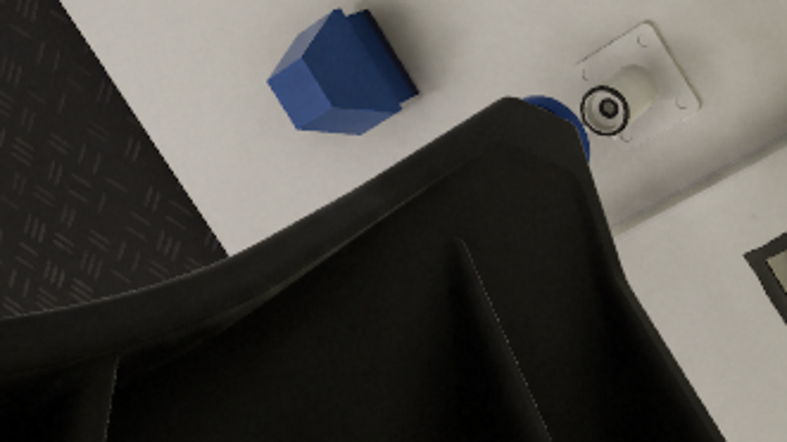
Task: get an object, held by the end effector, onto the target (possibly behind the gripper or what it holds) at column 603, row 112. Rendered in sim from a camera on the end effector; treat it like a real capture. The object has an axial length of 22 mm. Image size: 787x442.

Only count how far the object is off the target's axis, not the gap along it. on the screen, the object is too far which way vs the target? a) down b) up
b
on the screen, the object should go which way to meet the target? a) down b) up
a
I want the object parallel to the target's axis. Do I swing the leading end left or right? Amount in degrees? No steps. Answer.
5 degrees left
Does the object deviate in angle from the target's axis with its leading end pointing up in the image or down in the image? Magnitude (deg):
2 degrees up
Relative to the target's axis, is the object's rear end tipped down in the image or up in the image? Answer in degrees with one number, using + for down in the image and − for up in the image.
2
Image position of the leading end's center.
(546, 142)
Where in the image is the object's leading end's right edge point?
(591, 149)
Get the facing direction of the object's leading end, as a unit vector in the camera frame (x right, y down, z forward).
[0.40, -0.31, 0.86]
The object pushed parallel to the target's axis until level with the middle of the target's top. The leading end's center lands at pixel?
(598, 104)
